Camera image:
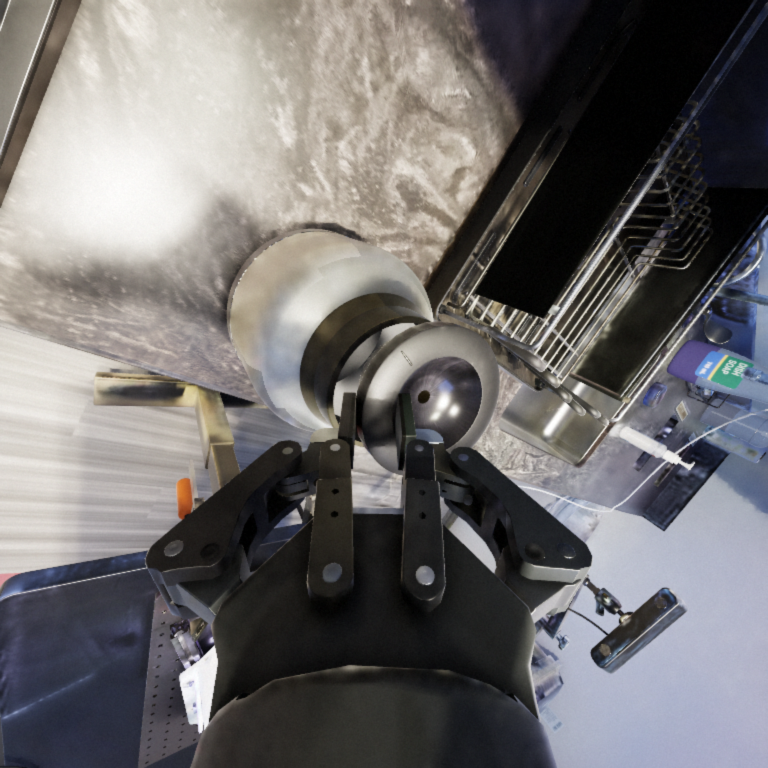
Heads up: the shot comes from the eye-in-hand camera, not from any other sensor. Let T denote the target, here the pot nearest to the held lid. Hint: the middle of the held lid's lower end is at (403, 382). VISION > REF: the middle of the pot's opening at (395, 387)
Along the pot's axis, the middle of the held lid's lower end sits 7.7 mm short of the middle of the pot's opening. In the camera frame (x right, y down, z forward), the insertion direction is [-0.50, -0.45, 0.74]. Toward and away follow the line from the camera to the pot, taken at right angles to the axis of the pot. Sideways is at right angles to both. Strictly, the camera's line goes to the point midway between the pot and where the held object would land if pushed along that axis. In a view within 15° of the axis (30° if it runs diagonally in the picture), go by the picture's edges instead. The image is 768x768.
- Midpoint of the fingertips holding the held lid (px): (376, 406)
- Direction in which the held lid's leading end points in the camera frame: [-0.44, -0.33, 0.84]
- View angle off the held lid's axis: 36°
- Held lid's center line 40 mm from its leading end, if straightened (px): (441, 414)

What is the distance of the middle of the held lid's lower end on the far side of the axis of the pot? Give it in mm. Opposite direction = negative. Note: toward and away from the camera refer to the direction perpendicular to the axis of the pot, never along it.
-5.2

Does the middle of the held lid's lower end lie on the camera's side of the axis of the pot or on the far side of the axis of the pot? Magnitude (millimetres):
Camera's side, 5.2 mm

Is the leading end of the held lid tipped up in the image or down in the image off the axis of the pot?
Down

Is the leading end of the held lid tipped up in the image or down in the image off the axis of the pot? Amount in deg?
Down, 3°

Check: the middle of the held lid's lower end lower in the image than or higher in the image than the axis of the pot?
Higher

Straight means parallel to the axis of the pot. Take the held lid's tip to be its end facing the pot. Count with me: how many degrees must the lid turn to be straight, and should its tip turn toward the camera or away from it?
9 degrees, toward the camera.
